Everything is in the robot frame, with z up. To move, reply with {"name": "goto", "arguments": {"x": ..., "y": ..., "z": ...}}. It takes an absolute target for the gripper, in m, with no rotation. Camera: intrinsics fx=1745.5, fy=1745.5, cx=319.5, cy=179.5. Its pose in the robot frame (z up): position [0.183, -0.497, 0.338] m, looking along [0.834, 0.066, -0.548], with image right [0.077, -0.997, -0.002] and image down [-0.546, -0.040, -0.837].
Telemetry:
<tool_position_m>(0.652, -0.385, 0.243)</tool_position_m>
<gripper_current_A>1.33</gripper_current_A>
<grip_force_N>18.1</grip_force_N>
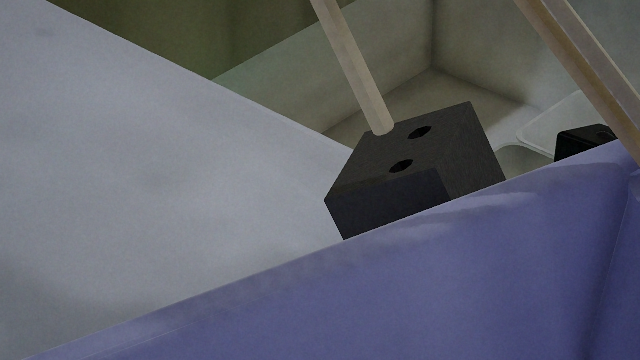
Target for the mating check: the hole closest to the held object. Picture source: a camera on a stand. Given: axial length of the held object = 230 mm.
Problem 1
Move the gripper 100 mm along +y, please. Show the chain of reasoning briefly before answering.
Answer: Now at (0.652, -0.385, 0.243)
Move by (0.000, 0.100, 0.000)
x: 0.652 + 0.000 = 0.652
y: -0.385 + 0.100 = -0.285
z: 0.243 + 0.000 = 0.243
Final answer: {"name": "goto", "arguments": {"x": 0.652, "y": -0.285, "z": 0.243}}
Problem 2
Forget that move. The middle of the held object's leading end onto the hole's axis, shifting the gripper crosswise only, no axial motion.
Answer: {"name": "goto", "arguments": {"x": 0.657, "y": -0.384, "z": 0.242}}
